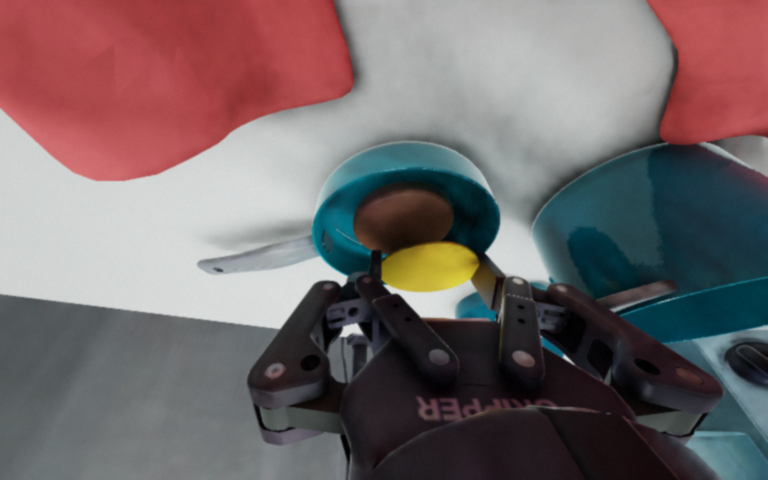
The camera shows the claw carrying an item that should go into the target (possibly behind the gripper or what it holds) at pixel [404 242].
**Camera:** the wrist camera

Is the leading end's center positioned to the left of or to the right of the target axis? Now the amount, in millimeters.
Right, 12.1 mm
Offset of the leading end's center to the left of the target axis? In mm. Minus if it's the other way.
-12.1
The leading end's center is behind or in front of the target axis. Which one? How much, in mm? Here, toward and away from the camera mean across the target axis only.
Behind, 22.0 mm
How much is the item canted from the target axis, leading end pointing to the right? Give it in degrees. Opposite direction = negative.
2.4
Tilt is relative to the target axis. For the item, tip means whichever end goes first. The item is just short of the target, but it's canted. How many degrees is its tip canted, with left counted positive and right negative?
-2.4°
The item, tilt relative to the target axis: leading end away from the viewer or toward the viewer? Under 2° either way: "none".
none
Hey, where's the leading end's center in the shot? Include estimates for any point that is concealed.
(427, 268)
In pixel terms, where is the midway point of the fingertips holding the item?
(425, 259)
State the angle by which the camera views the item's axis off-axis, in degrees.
61.6°
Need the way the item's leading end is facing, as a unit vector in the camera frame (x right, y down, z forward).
[0.00, -0.81, 0.58]
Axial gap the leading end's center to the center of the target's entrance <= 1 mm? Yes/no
No
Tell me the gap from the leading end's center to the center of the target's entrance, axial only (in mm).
7.9 mm
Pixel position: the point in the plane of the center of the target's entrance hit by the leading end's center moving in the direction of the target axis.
(425, 258)
